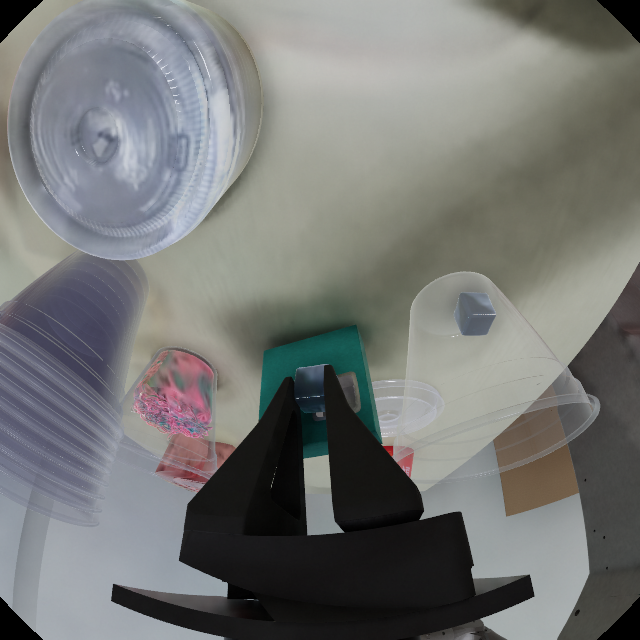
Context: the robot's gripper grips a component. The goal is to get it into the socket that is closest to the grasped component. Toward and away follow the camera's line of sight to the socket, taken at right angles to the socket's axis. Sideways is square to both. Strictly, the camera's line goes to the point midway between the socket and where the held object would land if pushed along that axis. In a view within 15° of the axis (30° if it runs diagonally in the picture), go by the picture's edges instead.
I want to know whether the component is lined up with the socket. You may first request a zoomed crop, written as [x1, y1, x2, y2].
[270, 360, 390, 480]
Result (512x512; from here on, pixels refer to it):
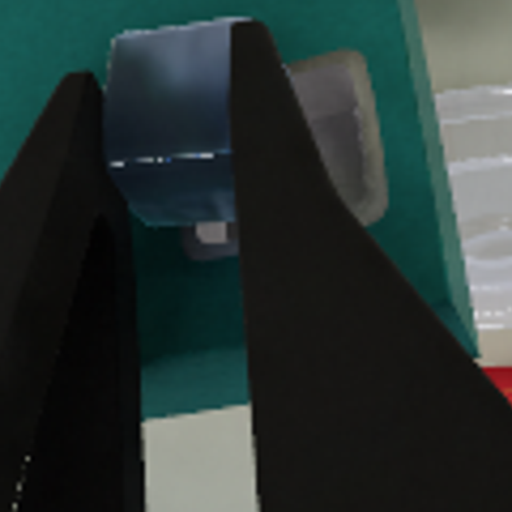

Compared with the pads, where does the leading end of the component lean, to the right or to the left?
right

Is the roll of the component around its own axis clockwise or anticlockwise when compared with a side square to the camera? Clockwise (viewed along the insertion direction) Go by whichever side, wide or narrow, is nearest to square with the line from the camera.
clockwise

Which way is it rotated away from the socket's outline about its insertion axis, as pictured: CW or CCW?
CW

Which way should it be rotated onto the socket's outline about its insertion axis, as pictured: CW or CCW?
CCW
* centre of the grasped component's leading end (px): [224, 157]
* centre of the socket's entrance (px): [276, 152]
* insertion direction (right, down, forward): [0.34, 0.65, 0.68]
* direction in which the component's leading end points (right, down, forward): [0.31, 0.62, 0.72]
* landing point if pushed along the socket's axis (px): [231, 167]
